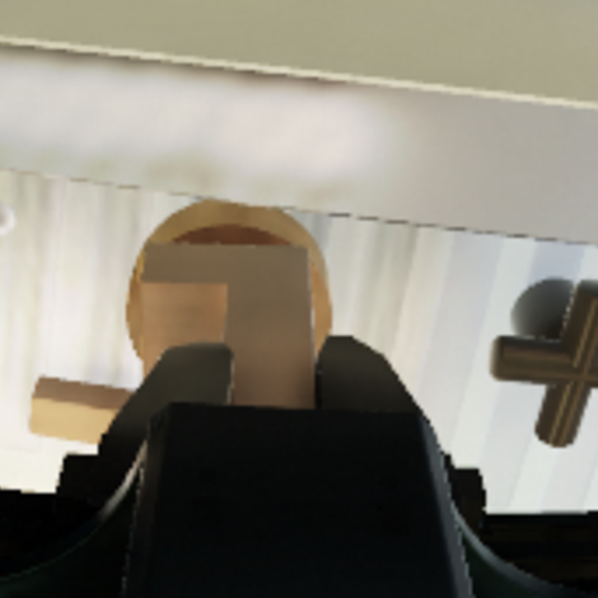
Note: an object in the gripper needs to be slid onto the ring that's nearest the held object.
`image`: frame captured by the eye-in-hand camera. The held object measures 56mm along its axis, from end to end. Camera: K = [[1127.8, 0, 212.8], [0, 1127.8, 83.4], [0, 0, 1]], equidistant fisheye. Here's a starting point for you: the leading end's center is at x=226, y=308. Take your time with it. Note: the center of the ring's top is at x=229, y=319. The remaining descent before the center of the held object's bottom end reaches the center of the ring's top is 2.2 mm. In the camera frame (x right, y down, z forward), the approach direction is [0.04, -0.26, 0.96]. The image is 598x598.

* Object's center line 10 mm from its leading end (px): x=224, y=337
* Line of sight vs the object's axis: 32°
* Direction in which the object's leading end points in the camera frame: [0.04, -0.34, 0.94]
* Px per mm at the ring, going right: 5.2
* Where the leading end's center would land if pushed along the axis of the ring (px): x=226, y=303
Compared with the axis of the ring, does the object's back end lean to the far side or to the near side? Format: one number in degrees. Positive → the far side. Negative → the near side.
5
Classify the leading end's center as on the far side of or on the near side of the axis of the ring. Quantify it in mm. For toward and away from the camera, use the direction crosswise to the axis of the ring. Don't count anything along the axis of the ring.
Near side, 3 mm
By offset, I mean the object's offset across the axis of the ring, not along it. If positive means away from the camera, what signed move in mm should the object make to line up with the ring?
+3 mm
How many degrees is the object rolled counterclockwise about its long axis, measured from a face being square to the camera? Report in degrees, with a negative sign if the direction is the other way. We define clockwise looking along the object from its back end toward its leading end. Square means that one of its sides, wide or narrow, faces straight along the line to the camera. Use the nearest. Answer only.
2
